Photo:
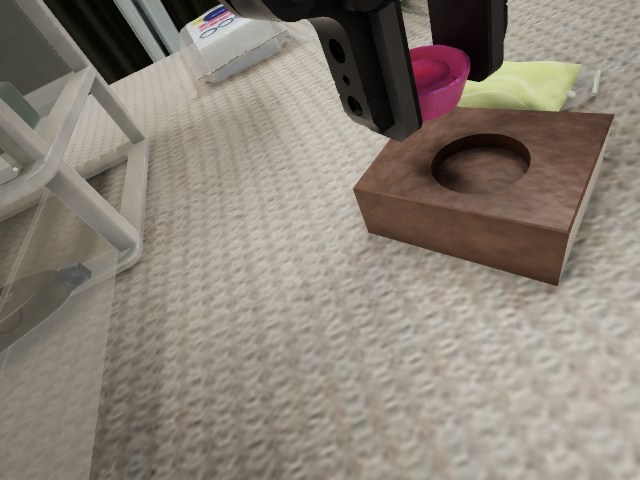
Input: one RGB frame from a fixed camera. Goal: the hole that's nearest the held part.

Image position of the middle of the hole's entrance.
[478, 161]
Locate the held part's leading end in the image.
[421, 99]
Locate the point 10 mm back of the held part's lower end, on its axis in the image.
[419, 71]
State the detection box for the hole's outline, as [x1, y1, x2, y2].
[431, 133, 530, 193]
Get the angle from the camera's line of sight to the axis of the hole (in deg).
50.3
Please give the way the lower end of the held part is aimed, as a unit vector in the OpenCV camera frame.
[0.29, 0.60, 0.75]
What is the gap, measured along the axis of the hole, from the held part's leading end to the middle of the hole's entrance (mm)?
24.6
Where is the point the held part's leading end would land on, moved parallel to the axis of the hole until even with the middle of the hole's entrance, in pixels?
[430, 157]
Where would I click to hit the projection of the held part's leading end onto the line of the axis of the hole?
[476, 99]
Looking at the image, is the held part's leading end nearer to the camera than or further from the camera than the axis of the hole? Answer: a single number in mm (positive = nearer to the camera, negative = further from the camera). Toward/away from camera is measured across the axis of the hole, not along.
-6.9
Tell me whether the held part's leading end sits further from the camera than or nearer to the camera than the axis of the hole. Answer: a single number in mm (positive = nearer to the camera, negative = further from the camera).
-6.9
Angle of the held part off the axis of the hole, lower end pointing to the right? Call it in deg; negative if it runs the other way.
-2.7
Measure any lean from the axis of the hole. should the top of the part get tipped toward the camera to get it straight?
no
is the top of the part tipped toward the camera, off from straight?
yes
